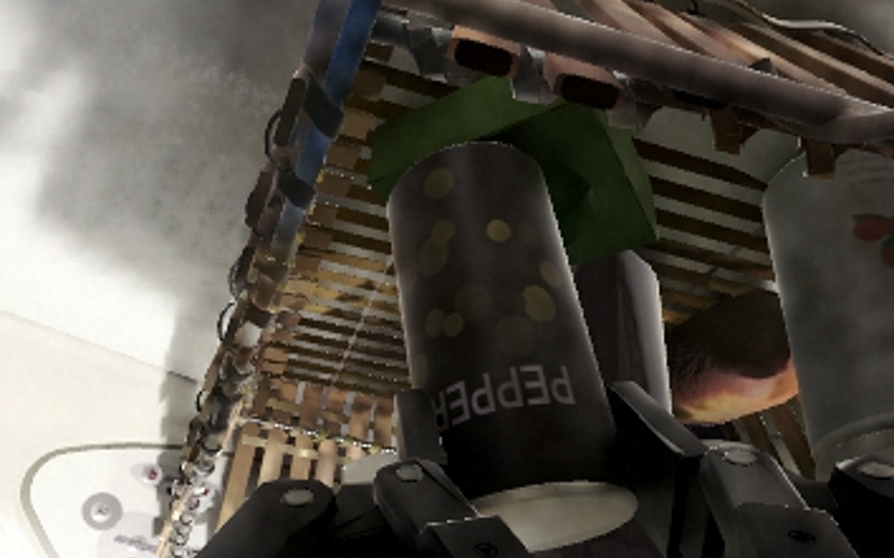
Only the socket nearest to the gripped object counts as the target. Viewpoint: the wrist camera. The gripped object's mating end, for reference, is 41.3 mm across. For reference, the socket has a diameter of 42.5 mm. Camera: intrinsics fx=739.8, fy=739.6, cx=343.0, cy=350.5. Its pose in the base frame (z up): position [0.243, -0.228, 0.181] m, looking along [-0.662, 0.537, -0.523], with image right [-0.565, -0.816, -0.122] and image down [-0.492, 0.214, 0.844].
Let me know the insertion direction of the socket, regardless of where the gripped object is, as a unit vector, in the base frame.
[0.00, 0.00, -1.00]
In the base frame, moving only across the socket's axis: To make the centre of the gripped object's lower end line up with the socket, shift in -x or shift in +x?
-x
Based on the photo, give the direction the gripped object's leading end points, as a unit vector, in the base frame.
[0.14, 0.16, -0.98]
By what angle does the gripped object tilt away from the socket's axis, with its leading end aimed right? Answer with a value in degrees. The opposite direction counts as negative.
-12
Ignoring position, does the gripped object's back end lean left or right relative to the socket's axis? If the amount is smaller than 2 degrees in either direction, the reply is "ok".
right
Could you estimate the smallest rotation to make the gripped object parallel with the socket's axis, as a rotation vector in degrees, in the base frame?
[-9, 8, 0]
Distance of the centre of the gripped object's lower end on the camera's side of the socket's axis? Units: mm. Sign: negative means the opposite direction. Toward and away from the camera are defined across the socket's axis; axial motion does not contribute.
17
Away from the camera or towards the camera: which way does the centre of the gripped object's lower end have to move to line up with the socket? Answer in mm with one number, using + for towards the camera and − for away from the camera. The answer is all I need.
-17
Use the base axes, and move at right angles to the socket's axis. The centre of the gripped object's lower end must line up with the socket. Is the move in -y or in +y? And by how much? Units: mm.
6 mm -y
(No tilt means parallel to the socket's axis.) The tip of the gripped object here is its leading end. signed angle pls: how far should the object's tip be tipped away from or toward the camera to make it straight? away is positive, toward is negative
+3°
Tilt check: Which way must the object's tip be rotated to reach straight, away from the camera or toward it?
The tip must be rotated 3° away from the camera.
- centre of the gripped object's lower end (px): [463, 194]
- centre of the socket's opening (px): [517, 213]
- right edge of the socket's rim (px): [595, 212]
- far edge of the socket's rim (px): [514, 260]
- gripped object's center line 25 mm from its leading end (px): [480, 270]
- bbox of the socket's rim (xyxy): [443, 158, 596, 259]
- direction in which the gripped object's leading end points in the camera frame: [-0.09, -0.86, 0.50]
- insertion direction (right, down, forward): [0.12, -0.84, 0.52]
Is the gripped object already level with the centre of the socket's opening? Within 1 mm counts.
no
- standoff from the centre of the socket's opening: 9 mm
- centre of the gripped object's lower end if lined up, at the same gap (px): [517, 237]
